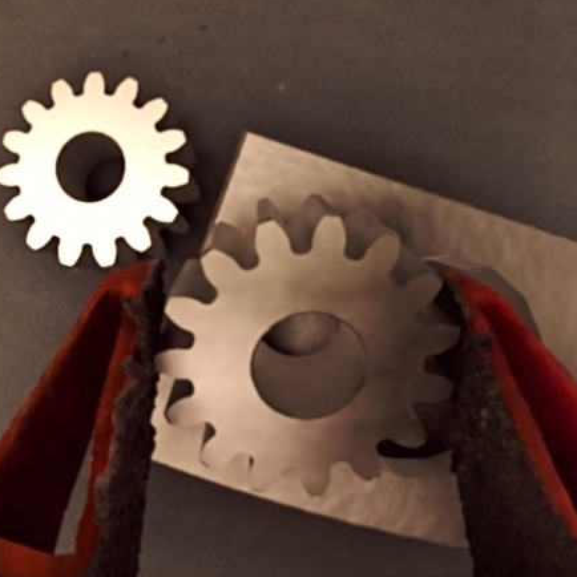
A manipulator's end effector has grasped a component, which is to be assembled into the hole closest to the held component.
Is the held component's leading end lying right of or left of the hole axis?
Left
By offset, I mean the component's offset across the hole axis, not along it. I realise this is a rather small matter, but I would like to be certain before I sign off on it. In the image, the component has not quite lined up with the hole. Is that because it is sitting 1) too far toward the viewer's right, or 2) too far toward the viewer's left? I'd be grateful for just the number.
2
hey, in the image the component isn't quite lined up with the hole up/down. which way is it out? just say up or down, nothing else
up
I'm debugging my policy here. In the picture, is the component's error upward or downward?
Upward
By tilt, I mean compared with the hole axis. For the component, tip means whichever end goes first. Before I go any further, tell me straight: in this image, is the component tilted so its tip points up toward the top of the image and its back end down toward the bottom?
Yes
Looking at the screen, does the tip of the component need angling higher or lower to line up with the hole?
Lower
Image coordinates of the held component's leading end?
[297, 314]
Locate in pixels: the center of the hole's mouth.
[439, 369]
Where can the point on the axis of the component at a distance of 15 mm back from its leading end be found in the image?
[304, 342]
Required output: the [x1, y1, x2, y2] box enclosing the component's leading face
[174, 193, 416, 423]
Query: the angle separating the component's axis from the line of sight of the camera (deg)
17°
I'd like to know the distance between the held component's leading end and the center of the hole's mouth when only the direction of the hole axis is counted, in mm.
7 mm
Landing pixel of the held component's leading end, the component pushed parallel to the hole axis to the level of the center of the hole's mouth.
[295, 313]
